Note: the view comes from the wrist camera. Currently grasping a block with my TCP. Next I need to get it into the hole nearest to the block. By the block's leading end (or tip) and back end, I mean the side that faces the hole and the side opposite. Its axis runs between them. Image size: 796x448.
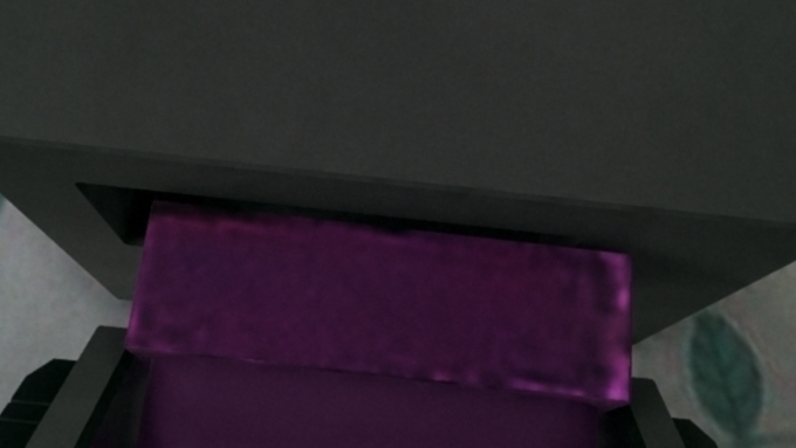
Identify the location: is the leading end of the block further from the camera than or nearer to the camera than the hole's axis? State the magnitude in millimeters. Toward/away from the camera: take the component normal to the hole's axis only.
2.0 mm nearer
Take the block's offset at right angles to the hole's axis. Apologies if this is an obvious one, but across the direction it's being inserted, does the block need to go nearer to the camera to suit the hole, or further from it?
further
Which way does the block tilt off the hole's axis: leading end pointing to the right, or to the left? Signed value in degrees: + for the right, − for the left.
0
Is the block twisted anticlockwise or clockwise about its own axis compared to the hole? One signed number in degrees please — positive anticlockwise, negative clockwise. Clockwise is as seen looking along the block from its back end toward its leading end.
-1
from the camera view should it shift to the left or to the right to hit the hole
to the left
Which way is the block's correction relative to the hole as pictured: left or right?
Left
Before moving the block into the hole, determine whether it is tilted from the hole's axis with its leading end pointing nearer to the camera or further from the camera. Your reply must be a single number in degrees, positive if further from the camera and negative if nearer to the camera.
1
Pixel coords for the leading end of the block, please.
(387, 256)
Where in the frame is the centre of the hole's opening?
(330, 241)
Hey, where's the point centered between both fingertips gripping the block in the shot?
(370, 416)
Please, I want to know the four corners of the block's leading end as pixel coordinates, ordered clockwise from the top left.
(151, 199), (635, 254), (578, 302), (182, 257)
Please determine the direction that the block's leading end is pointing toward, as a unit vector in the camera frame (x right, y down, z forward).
[0.10, -0.92, 0.37]
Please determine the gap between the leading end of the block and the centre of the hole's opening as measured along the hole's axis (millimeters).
1.7
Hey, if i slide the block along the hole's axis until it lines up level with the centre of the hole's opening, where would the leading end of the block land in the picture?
(388, 244)
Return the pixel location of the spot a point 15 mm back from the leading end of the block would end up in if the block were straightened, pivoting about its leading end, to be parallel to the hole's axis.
(376, 360)
